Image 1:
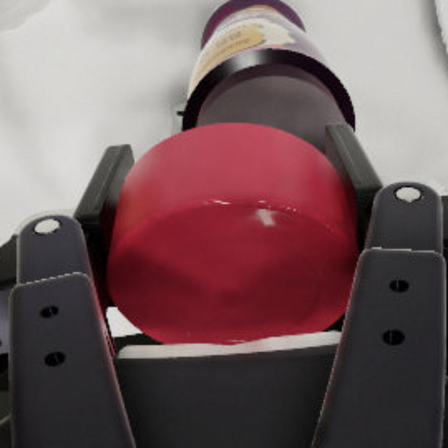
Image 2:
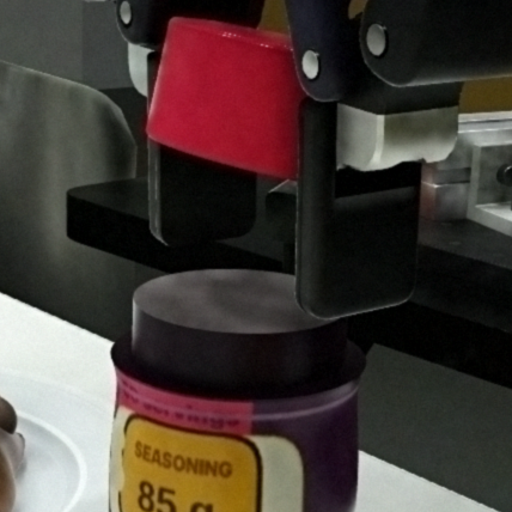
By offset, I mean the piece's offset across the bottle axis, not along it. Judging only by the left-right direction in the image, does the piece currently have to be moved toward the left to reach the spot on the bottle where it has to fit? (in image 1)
No

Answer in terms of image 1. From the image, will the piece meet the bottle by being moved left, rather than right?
No

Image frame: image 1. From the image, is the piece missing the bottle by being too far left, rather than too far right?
Yes

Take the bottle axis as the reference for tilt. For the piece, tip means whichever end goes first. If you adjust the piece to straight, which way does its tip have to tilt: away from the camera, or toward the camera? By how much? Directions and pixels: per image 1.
Away from the camera, 11 degrees

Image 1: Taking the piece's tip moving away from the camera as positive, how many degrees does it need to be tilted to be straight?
11°

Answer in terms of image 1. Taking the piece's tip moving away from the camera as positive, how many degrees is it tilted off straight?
-11°
